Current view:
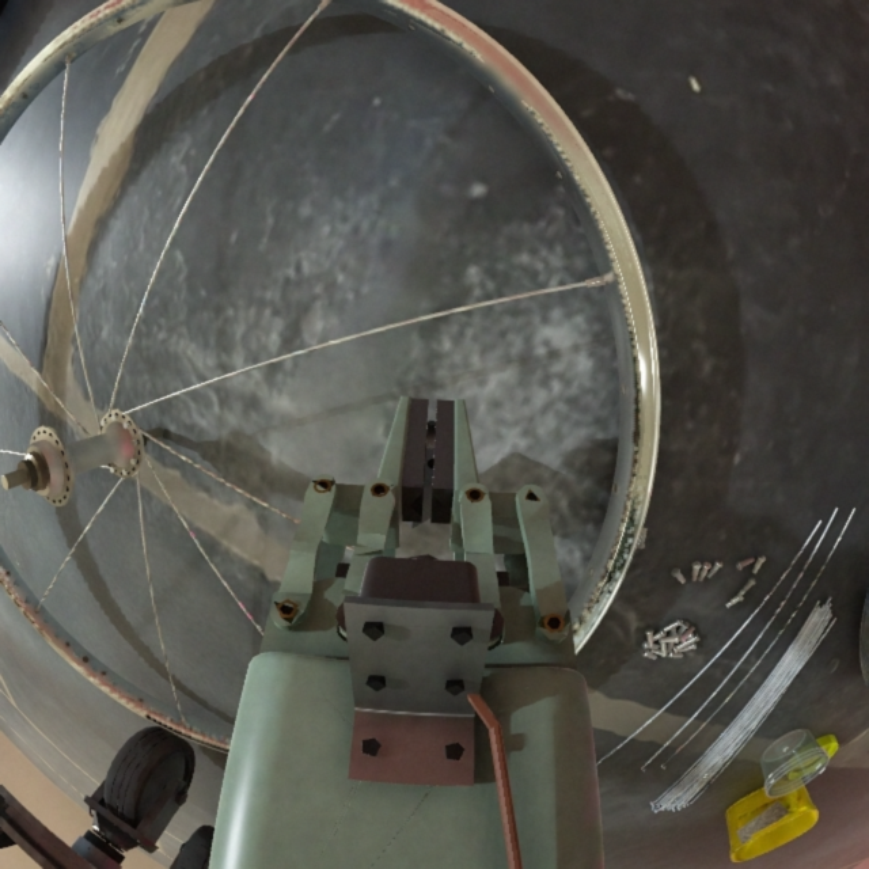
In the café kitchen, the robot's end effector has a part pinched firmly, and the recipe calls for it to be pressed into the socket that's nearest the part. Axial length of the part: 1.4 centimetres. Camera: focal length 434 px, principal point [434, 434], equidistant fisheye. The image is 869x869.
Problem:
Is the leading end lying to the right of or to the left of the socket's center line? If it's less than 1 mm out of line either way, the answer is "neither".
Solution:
Left
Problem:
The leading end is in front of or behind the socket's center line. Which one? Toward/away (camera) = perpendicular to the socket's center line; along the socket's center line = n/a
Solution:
Behind
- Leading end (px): [430, 445]
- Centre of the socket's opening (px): [434, 463]
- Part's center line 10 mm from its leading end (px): [431, 428]
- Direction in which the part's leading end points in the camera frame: [-0.05, 0.76, 0.65]
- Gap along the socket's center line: 7.9 mm
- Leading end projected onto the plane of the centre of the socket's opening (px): [429, 457]
